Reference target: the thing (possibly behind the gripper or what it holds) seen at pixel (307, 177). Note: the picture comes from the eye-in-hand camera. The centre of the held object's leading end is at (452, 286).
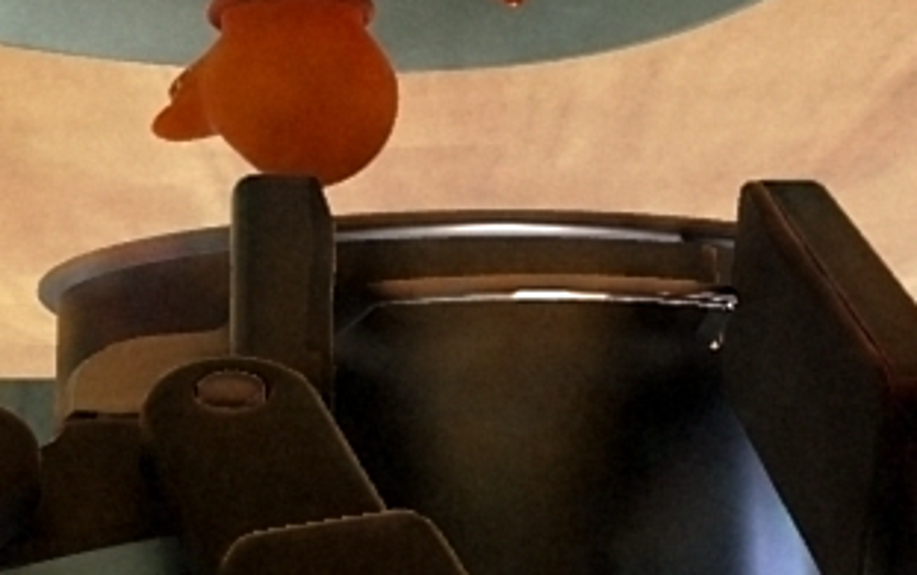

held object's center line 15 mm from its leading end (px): (456, 418)
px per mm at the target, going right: 7.9
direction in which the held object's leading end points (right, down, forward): [-0.01, -0.95, 0.30]
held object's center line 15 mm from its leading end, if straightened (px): (455, 417)
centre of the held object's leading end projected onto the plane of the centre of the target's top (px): (448, 151)

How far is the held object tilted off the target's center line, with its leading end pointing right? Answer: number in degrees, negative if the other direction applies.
0

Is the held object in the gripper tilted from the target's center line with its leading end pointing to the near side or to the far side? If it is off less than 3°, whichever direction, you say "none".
none

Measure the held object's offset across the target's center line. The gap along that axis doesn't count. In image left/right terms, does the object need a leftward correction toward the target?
Yes

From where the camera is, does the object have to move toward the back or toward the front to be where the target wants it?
back

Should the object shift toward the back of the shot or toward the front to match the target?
Toward the back
